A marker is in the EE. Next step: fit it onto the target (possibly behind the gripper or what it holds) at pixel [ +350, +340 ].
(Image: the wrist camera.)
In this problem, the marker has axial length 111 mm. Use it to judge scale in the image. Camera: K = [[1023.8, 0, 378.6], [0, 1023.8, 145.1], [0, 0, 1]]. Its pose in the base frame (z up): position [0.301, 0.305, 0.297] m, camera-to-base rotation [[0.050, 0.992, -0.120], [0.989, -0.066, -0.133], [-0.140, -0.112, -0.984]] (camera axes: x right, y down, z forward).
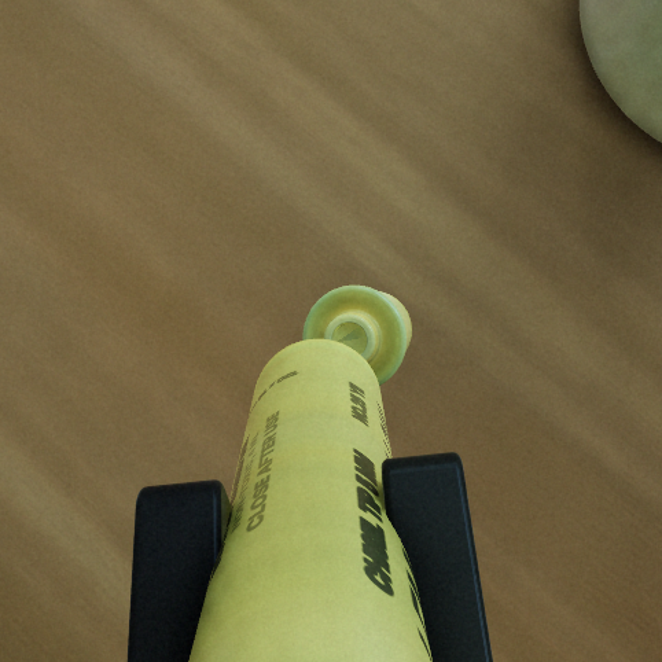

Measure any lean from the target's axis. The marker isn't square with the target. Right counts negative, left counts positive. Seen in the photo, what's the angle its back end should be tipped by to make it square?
11°
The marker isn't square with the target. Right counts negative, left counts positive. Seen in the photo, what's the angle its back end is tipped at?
-11°
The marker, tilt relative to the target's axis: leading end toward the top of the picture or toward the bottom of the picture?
up
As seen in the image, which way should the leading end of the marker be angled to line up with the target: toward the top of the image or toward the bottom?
bottom
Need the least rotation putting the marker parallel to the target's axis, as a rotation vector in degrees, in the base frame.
[11, -7, 0]
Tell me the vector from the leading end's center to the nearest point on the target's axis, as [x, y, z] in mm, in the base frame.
[-6.4, 0.3, 0.0]
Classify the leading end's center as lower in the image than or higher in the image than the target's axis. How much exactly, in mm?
lower, 6 mm
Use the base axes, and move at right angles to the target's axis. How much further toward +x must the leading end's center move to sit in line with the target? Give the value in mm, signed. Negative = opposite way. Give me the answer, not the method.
-6
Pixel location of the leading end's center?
[317, 399]
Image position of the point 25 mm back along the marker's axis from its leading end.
[316, 452]
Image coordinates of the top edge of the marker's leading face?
[317, 336]
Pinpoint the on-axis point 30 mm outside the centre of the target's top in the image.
[315, 355]
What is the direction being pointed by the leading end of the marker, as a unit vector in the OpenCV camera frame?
[-0.05, 0.00, 1.00]
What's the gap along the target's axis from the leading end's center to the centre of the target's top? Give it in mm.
Hard to tell when looking along the axis: probably 18 to 37 mm. A look from the side would help.
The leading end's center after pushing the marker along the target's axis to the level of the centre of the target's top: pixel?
[350, 377]
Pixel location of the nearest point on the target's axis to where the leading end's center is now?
[317, 354]
